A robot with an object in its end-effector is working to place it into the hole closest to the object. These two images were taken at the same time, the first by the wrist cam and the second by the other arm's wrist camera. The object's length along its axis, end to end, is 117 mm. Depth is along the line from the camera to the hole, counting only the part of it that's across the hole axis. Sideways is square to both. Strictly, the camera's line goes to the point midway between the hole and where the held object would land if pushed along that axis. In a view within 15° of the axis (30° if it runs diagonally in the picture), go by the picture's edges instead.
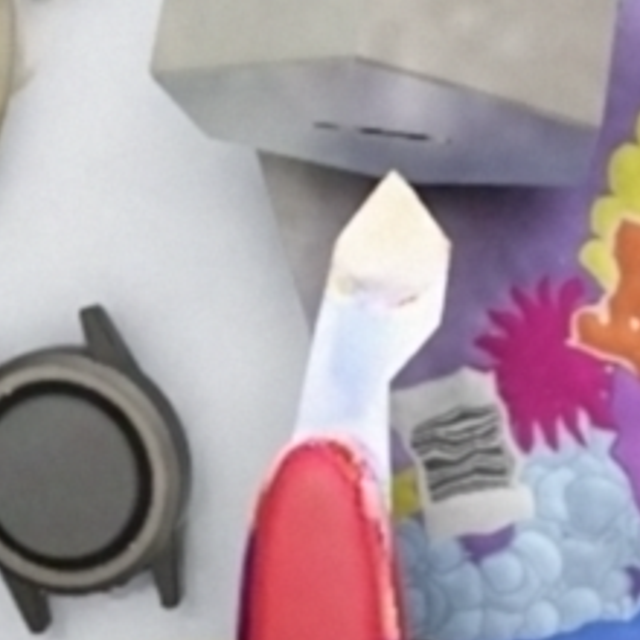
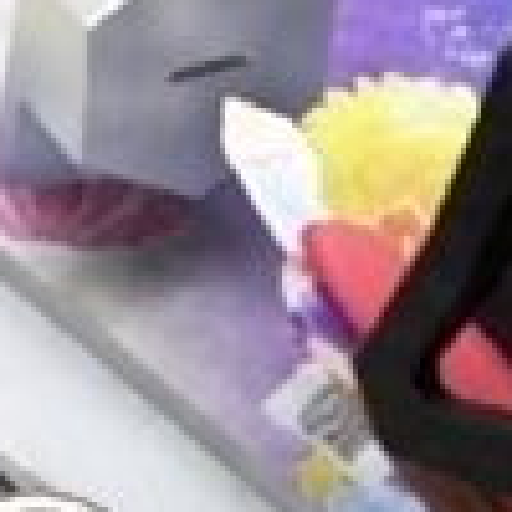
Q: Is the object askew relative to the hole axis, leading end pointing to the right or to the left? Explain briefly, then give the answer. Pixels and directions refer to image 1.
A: Leading end at (395, 170)
50 mm back along its center line: (367, 592)
If it were straight, that would be at (328, 601)
The difference has a component of 38.6 px to the right
At about 8.53 px/mm, that's 38.6 / 8.53 = 4.5 mm
Its tail end leans asin(4.5 / 50) = 5° that way, so its leading end points to the left
Final answer: Left
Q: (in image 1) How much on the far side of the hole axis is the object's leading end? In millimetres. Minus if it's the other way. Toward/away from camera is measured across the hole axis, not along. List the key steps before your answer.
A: Image 1: leading end at (395, 170), hole at (381, 132)
Image 2: leading end at (227, 100), hole at (211, 67)
Let g be the gap along the axis, d the offset away from image 1's camera, and s the offset to the right in image 1
s ≈ 2.2 mm
In image 1 it looks 4.2 mm out along the axis: 0.97 g + 0.23 d = 4.2
In image 2 it looks -1.9 mm across the axis (right is positive): -0.72 d + 0.69 s = -1.9
Solving: g = 3.2 mm, d = 4.7 mm
Final answer: 4.7
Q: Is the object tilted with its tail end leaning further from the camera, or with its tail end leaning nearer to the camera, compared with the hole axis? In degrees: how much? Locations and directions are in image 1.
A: Further, 9 degrees
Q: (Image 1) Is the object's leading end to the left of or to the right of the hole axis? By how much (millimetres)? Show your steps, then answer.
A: Leading end at (395, 170), hole at (381, 132)
Gap along the axis ≈ 3.1 mm
Pushed straight in, it lands at (399, 144)
Its miss has a component of 19.9 px to the right
Scale that way ≈ 8.87 px/mm
Offset = 19.9 / 8.87 = 2.2 mm
Final answer: Right, 2.2 mm
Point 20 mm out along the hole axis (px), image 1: (353, 306)
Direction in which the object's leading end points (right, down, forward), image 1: [0.07, -0.96, -0.26]
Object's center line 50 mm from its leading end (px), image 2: (404, 319)
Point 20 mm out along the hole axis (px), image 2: (275, 134)
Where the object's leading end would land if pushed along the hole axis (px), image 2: (217, 90)
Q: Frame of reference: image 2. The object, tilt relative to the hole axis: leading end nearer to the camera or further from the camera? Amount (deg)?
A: Nearer, 10 degrees
